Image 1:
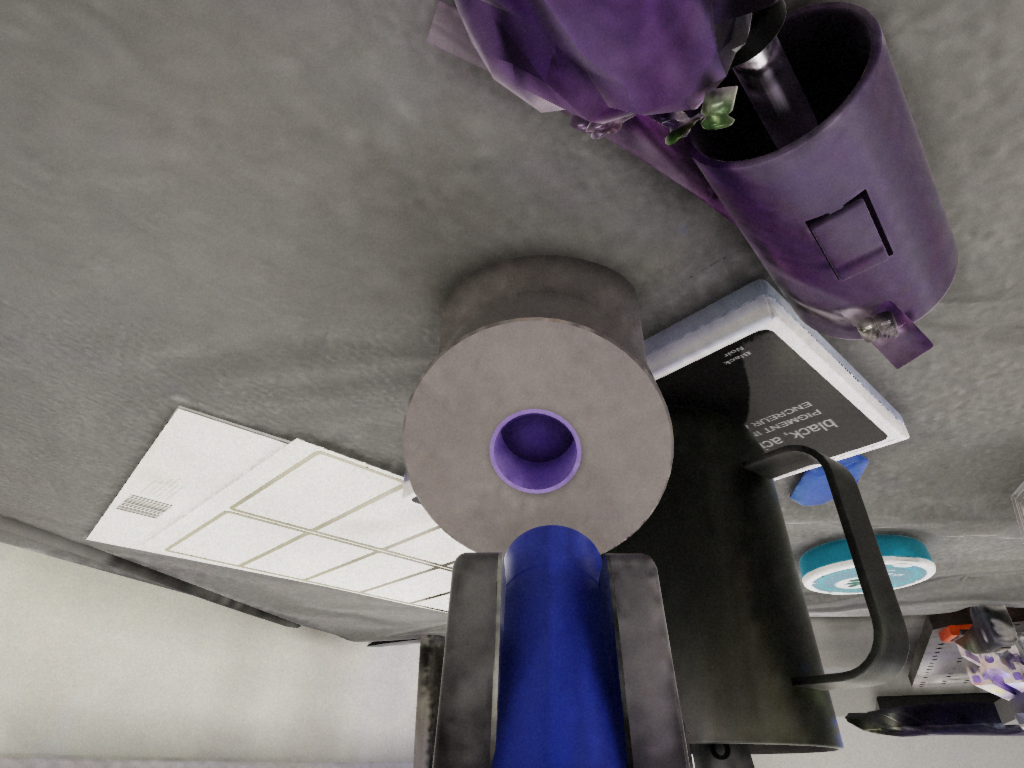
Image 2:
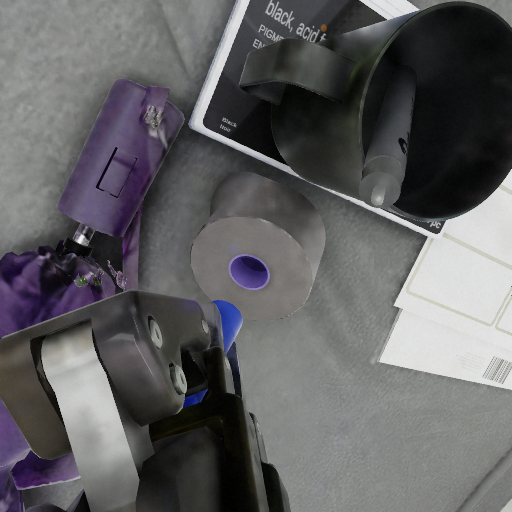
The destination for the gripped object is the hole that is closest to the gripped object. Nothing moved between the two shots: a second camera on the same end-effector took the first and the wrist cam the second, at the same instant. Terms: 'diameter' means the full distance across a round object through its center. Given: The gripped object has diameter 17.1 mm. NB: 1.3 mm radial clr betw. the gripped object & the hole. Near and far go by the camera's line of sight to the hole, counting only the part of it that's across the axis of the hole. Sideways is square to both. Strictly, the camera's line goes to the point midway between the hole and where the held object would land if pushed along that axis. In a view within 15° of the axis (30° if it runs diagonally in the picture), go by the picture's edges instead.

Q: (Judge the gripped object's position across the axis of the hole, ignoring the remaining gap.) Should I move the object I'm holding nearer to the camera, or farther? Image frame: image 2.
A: I should move it farther.
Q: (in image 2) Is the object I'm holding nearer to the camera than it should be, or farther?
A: It's nearer than it should be.
